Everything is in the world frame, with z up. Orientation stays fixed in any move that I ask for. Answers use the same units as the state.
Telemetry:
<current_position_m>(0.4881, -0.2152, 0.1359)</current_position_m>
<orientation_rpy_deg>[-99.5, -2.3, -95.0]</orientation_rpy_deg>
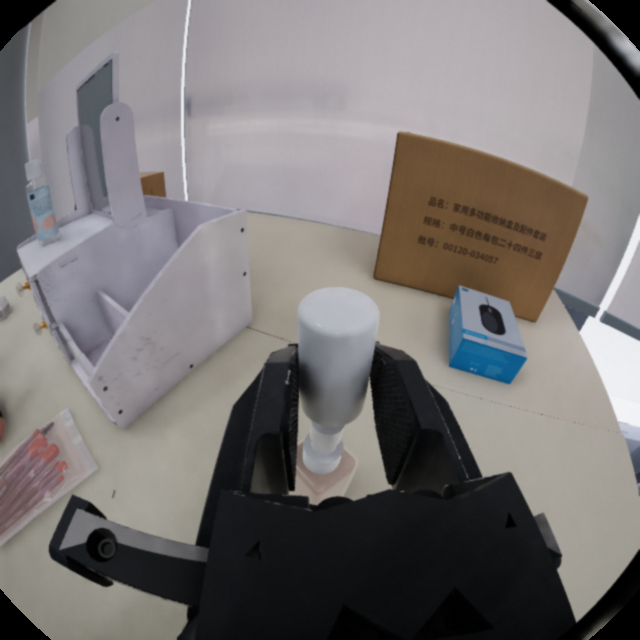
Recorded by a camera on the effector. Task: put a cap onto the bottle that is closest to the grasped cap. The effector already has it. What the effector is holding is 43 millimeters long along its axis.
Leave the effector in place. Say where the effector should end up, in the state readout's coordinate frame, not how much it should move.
(0.4881, -0.2152, 0.1359)
